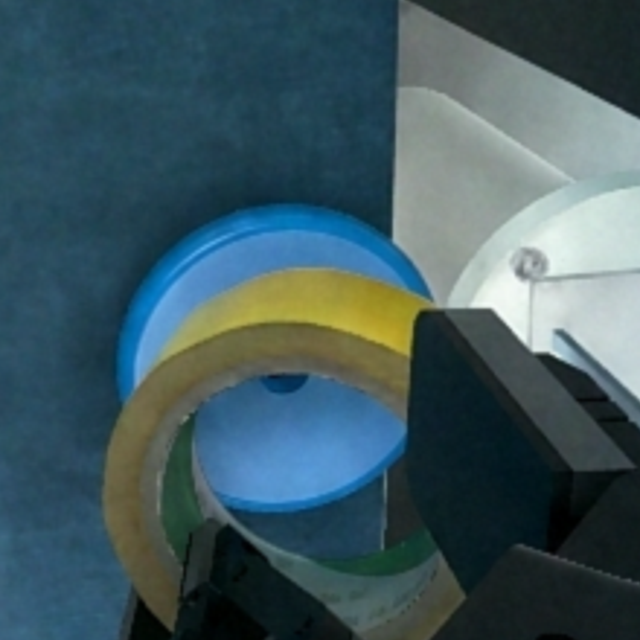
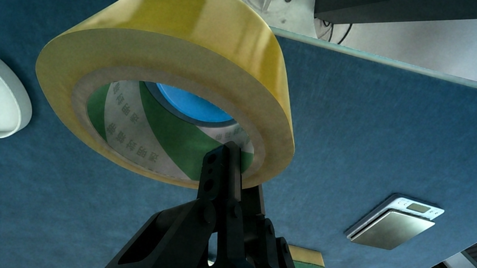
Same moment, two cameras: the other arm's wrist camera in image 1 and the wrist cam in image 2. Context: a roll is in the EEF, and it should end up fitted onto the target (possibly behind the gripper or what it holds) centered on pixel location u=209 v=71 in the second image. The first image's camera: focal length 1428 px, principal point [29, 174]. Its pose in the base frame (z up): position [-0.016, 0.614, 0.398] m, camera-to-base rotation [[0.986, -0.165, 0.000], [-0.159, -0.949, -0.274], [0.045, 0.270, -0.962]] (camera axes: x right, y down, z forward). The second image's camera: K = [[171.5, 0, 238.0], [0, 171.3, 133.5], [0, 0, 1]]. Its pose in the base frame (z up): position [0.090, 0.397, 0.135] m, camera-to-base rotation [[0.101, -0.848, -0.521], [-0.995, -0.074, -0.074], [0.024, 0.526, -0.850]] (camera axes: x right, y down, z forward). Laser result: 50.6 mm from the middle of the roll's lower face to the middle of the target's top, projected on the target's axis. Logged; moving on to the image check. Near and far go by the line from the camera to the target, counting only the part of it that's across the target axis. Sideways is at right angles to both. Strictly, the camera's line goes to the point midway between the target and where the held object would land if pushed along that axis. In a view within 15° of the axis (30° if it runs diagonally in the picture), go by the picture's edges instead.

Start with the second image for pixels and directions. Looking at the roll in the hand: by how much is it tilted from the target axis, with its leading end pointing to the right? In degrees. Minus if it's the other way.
8
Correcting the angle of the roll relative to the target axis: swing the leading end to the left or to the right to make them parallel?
left
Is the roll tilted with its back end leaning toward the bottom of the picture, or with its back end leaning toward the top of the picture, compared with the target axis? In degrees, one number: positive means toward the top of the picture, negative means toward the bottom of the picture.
-20
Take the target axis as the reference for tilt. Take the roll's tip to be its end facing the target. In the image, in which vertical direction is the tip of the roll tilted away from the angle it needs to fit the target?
Up
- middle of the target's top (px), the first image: [284, 369]
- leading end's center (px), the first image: [321, 441]
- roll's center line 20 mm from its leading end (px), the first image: [311, 469]
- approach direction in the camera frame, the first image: [-0.05, -0.27, 0.96]
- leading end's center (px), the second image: [201, 88]
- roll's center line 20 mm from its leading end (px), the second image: [192, 110]
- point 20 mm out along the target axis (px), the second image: [206, 76]
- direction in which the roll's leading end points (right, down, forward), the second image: [0.12, -0.78, 0.61]
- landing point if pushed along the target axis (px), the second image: [210, 71]
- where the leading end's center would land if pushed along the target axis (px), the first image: [283, 370]
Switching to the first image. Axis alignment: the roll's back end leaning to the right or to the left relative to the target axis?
left
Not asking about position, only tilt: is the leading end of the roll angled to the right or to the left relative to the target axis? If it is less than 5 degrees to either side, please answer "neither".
right
